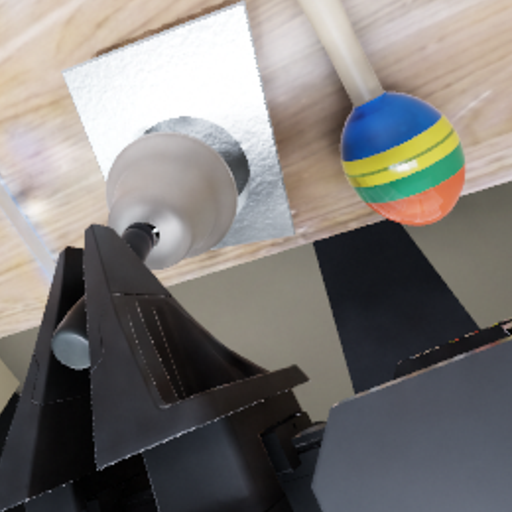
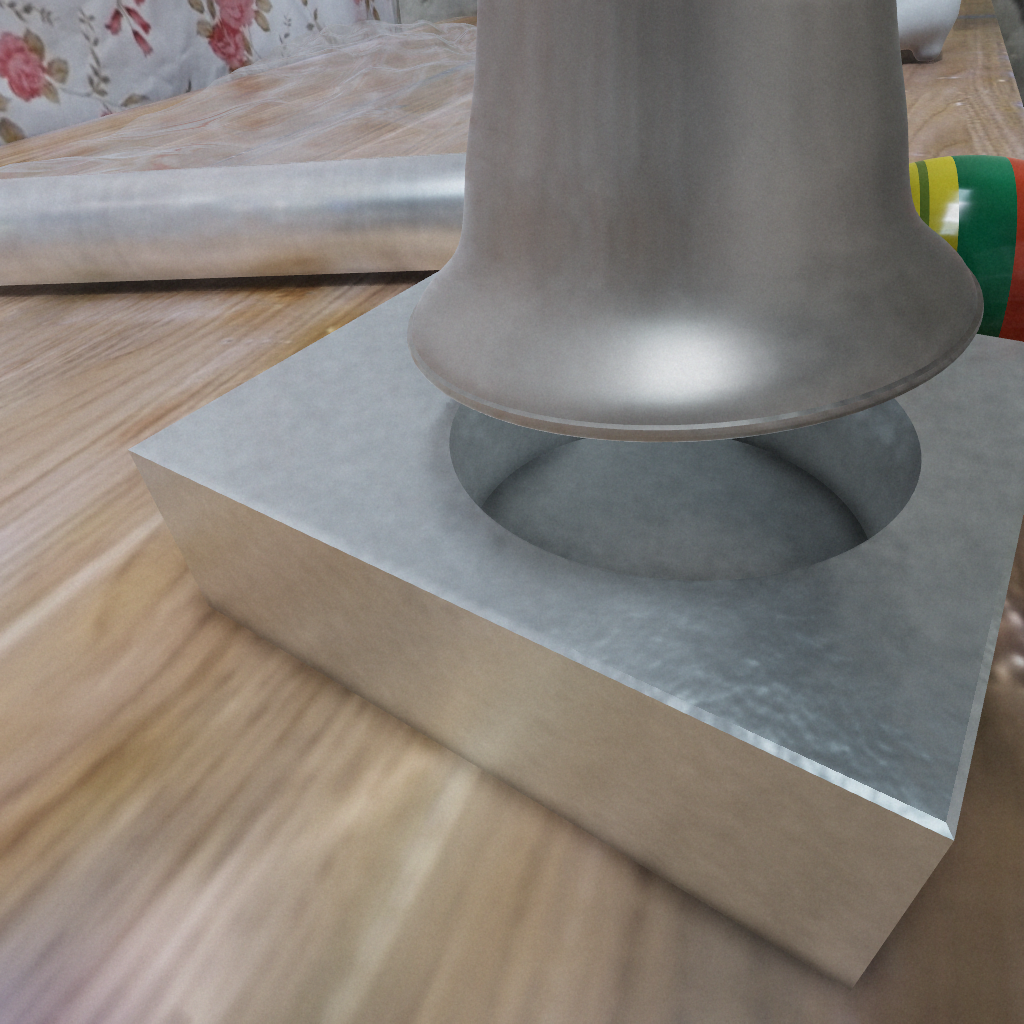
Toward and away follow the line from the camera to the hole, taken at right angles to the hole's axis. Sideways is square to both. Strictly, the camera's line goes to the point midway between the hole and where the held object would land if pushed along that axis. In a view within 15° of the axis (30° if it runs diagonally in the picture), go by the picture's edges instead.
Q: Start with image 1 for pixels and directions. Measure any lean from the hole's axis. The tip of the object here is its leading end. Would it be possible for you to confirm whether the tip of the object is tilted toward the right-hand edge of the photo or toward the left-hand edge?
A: It is tilted toward the right-hand edge.

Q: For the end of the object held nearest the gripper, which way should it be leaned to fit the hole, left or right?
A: right

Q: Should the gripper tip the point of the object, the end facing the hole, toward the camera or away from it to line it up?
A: Toward the camera

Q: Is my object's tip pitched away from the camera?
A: Yes.

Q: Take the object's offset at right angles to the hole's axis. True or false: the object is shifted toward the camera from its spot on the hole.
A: False

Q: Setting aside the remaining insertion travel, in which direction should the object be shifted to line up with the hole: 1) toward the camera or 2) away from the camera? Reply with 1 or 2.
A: 1

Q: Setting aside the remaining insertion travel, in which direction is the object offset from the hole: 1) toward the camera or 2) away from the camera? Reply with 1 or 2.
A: 2

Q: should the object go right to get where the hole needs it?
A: yes

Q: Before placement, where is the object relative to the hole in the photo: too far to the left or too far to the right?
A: It's too far to the left.

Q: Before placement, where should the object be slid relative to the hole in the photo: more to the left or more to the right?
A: It should be slid more to the right.
